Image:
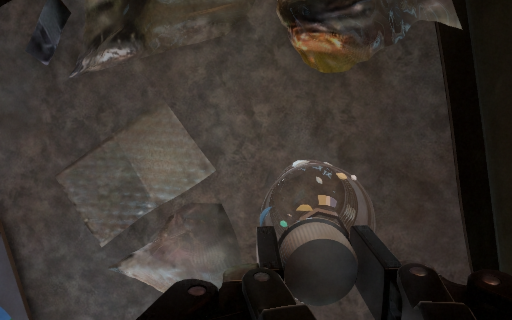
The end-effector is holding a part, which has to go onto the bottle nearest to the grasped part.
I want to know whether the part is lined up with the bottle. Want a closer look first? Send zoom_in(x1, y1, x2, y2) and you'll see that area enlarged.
zoom_in(210, 170, 360, 320)
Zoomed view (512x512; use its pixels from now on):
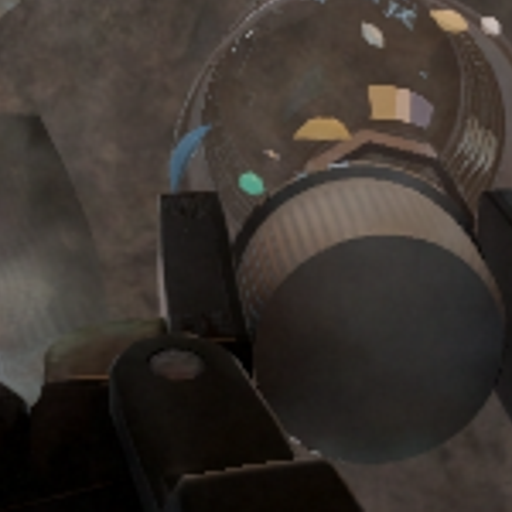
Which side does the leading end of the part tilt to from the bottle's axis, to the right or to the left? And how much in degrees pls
Left, 8°
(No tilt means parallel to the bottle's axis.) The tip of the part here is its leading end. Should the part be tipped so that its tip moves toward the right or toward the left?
Its tip should move toward the right.
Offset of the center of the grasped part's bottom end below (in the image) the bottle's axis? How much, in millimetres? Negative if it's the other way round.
+1.1
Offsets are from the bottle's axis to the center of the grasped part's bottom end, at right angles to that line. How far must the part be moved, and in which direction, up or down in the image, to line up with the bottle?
1.1 mm up
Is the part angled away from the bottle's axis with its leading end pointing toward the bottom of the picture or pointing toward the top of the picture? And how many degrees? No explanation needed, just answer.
Up, 12°
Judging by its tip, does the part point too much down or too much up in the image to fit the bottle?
up
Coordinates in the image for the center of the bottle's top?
(383, 232)
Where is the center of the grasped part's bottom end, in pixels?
(352, 284)
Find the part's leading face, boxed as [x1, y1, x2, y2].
[221, 161, 481, 403]
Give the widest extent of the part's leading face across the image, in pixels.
264 px
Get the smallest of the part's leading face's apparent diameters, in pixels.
239 px
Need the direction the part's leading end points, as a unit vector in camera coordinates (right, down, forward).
[-0.05, -0.23, 0.97]
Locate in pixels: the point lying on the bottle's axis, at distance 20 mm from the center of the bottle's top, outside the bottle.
(393, 267)
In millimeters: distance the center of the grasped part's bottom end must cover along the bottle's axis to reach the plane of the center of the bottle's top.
Hard to tell when looking along the axis: probably 6 to 27 mm. A side view would settle it.
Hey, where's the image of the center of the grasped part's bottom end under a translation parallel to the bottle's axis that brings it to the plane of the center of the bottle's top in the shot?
(344, 239)
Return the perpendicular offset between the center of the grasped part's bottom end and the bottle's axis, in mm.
5.2 mm
